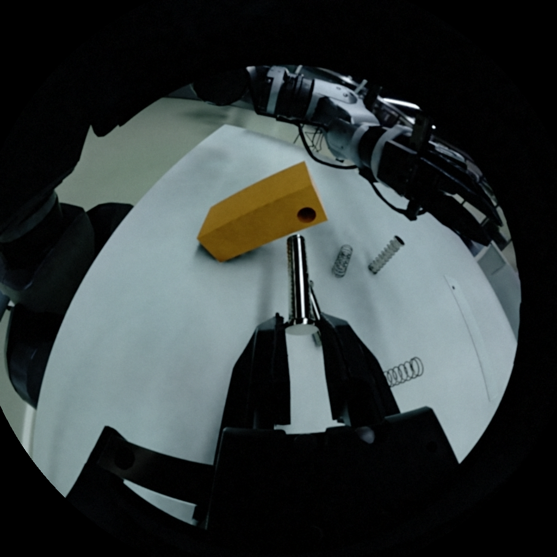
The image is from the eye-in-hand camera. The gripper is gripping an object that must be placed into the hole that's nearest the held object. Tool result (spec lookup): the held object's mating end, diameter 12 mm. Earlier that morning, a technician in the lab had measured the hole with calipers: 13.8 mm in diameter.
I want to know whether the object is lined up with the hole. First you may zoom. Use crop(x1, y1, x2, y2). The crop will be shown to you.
crop(230, 190, 350, 310)
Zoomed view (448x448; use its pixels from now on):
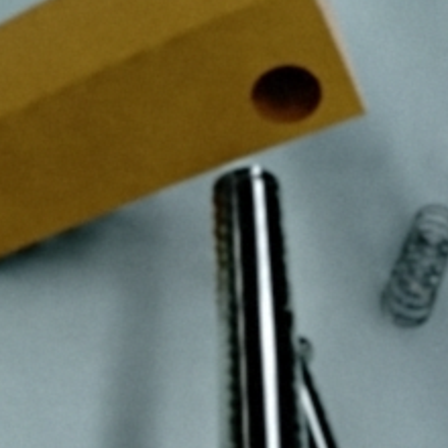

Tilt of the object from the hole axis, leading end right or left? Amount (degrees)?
right, 1°

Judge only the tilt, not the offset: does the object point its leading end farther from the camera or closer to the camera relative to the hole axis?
closer

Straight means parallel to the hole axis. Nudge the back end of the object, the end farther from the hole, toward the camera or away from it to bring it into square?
Toward the camera

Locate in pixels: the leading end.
(246, 188)

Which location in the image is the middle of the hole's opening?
(286, 95)

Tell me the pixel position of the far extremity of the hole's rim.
(289, 124)

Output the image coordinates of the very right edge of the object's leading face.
(282, 185)

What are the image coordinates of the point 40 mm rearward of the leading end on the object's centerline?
(260, 400)

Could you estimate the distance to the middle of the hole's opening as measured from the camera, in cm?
15.4 cm

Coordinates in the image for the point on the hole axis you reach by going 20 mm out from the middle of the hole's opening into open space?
(297, 158)

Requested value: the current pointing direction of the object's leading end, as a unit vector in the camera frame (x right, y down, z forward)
[0.00, -0.83, 0.55]

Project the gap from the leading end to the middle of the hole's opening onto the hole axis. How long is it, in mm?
27.0 mm

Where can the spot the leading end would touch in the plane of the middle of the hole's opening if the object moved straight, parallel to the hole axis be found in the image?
(238, 100)

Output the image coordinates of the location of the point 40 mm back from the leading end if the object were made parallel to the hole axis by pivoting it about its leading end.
(262, 383)
